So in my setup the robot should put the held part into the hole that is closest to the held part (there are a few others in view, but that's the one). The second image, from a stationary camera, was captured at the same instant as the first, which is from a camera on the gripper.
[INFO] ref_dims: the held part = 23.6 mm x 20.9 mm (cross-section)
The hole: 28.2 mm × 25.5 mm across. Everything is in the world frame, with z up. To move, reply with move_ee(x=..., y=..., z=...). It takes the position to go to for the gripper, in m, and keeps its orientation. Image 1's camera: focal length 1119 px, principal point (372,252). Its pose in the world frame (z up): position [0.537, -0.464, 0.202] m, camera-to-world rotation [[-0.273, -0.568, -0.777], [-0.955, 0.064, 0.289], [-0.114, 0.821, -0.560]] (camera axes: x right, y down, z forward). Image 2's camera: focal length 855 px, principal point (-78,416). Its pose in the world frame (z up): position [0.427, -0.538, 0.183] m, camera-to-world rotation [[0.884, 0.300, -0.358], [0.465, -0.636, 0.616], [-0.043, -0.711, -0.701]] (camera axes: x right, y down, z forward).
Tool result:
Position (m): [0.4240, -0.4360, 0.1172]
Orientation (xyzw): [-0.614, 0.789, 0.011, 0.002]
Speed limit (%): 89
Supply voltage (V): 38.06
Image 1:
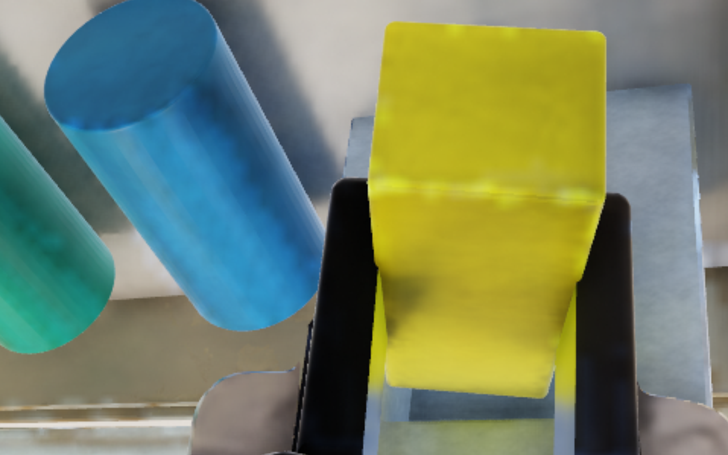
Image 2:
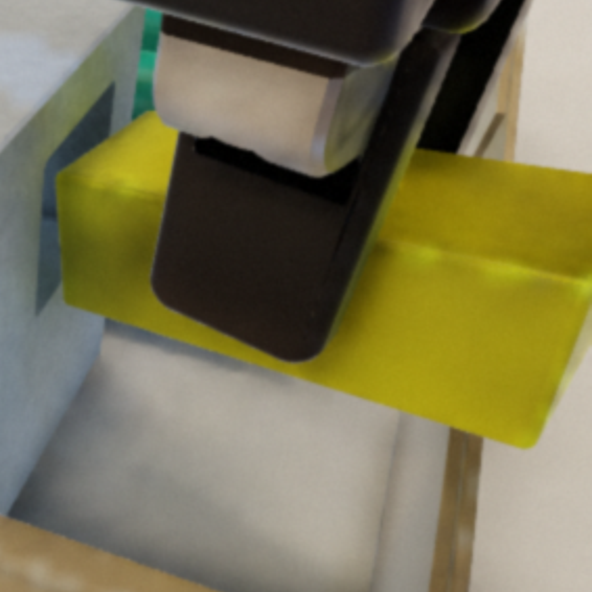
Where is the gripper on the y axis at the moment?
-0.4360 m
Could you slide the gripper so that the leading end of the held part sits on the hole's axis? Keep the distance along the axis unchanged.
move_ee(x=0.4240, y=-0.4360, z=0.1175)
